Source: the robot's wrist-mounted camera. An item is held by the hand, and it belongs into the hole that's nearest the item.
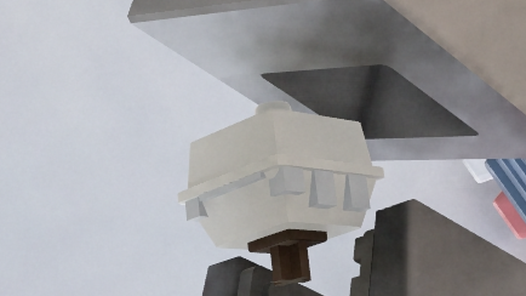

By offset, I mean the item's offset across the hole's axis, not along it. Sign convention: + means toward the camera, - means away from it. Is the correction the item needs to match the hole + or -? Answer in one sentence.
The correction is +.
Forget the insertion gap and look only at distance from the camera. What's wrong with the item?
Too far from the camera.
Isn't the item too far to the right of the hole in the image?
No
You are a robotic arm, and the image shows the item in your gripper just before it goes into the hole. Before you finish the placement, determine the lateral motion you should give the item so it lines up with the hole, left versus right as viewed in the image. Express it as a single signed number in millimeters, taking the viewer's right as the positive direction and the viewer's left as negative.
+9.7 mm
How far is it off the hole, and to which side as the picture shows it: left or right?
9.7 mm to the left
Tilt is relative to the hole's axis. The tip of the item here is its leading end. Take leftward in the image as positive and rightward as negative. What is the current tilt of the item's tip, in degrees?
21.5°
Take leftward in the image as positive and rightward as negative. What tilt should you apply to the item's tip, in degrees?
-21.5°
